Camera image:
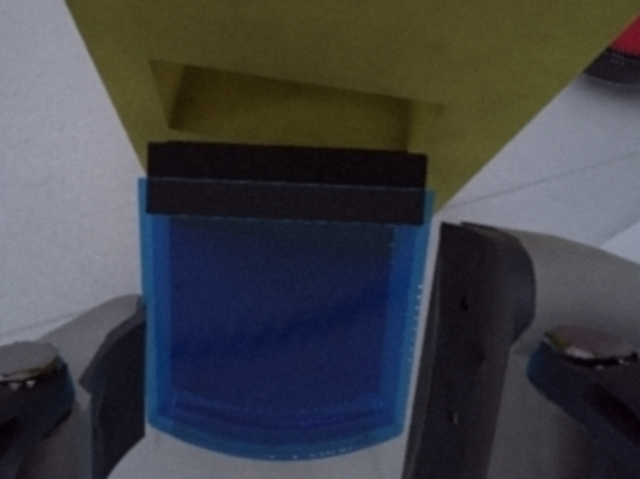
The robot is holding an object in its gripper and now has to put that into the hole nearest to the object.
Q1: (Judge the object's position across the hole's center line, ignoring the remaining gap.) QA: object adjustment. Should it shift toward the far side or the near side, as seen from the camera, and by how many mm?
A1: Far side, 3.2 mm

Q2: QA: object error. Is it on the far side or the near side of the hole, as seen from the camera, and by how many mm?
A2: Near side, 3.2 mm

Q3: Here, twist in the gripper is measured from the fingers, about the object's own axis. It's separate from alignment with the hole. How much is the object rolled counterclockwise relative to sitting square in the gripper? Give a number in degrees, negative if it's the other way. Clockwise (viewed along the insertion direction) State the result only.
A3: 0

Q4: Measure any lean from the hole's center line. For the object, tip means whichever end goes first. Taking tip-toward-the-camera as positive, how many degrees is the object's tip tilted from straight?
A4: 23 degrees

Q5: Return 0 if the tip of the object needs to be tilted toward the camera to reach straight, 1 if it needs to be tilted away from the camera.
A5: 1

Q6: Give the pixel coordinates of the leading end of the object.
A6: [286, 148]

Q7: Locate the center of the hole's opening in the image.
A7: [291, 118]

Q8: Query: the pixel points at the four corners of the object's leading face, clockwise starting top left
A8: [146, 138], [429, 150], [401, 157], [168, 147]

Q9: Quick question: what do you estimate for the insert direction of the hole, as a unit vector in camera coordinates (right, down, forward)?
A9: [0.15, -0.94, 0.32]

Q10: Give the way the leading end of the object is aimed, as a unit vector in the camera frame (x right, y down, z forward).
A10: [0.04, -1.00, -0.08]

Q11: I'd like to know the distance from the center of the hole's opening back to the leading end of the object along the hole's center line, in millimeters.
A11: 8.3

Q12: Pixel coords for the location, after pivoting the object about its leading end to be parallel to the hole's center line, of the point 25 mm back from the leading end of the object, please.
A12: [265, 281]

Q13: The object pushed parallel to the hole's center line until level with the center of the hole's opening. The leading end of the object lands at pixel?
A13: [292, 109]
